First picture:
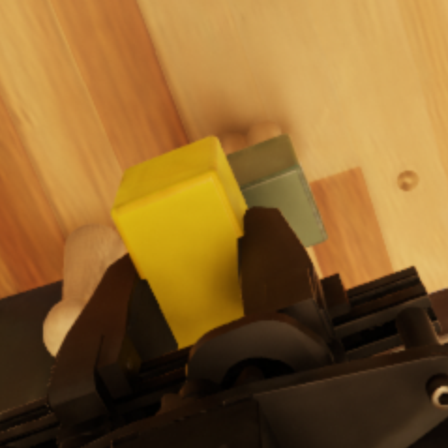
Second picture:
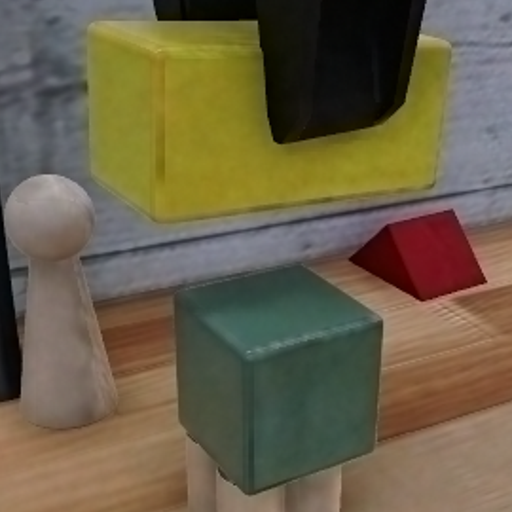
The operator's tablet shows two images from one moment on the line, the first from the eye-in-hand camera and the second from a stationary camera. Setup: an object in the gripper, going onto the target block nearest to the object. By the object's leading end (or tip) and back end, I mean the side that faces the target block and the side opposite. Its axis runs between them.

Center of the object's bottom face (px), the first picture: [209, 241]
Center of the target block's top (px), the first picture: [272, 220]
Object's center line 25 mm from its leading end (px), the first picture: [208, 287]
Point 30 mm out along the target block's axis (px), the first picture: [283, 273]
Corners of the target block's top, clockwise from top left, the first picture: [212, 197], [300, 164], [330, 242], [244, 273]
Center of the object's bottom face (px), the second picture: [269, 186]
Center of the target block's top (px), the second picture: [276, 302]
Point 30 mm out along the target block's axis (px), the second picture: [277, 138]
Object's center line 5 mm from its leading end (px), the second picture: [270, 161]
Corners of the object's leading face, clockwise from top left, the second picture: [88, 181], [354, 155], [438, 191], [155, 229]
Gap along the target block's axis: 14.9 mm
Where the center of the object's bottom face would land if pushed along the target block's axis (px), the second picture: [268, 259]
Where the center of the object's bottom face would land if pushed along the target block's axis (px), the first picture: [208, 216]
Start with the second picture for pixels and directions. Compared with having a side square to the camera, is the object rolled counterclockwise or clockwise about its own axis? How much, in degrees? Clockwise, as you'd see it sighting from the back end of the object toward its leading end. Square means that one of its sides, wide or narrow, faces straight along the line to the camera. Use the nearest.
Counterclockwise, 32°
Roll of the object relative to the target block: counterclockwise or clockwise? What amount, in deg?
Counterclockwise, 1°
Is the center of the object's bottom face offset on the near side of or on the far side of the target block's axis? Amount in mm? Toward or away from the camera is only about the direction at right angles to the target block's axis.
Far side, 19.9 mm
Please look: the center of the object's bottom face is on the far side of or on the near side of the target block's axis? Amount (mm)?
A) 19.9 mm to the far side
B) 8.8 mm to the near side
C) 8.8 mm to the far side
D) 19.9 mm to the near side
A
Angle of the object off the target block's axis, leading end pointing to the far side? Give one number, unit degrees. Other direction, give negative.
-2
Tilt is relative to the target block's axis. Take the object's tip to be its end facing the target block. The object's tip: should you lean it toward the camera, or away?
away
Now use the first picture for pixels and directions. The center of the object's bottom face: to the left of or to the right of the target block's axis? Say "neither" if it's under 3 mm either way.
Left
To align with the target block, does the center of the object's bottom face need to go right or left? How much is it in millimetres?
Right, 19.5 mm
